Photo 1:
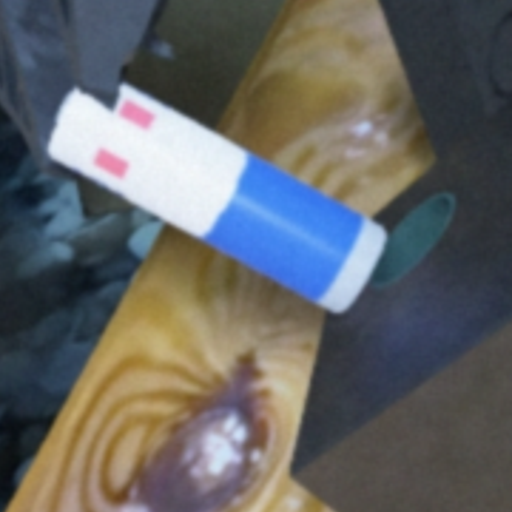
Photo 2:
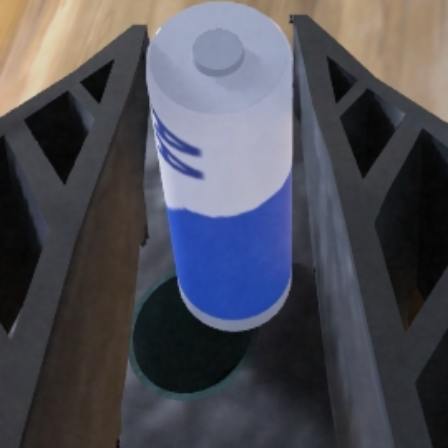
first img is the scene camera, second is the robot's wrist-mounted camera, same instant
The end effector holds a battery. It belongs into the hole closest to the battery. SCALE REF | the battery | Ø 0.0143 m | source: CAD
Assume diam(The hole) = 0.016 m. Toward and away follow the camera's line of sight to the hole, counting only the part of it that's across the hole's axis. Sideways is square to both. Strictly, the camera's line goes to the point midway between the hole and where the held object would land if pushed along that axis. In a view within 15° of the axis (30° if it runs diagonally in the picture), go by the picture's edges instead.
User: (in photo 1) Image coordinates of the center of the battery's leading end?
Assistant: (364, 273)

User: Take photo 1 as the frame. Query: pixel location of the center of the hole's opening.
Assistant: (410, 240)

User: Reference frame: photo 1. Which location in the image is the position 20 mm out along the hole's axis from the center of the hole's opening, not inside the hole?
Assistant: (310, 153)

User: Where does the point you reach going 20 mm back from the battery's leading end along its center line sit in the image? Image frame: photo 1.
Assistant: (245, 207)

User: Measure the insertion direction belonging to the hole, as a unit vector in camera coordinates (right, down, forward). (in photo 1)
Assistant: [0.76, 0.58, 0.28]

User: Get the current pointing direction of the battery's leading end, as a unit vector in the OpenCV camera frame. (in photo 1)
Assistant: [0.88, 0.47, 0.09]

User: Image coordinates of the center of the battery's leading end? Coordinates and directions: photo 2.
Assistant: (235, 279)

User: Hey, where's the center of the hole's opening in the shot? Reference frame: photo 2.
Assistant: (192, 329)

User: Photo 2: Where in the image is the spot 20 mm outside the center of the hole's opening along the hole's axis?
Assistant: (139, 258)

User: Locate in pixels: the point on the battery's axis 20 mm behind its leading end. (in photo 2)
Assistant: (229, 202)

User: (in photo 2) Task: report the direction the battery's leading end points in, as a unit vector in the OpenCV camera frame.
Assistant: [0.04, 0.67, 0.74]

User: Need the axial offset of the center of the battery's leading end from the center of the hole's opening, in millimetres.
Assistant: 2.2

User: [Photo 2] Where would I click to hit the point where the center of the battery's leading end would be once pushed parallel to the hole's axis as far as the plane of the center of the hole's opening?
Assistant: (239, 286)

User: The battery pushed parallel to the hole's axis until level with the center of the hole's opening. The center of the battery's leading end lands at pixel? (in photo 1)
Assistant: (374, 282)

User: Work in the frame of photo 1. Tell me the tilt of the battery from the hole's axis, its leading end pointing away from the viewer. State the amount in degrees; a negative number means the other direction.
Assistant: -9

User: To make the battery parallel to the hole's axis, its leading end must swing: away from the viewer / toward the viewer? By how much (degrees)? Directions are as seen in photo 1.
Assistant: 9° away

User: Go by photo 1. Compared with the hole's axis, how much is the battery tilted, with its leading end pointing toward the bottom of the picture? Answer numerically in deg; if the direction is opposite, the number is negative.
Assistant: -11

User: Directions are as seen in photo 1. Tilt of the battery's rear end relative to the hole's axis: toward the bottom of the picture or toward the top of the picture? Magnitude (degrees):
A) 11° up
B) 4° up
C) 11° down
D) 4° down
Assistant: C
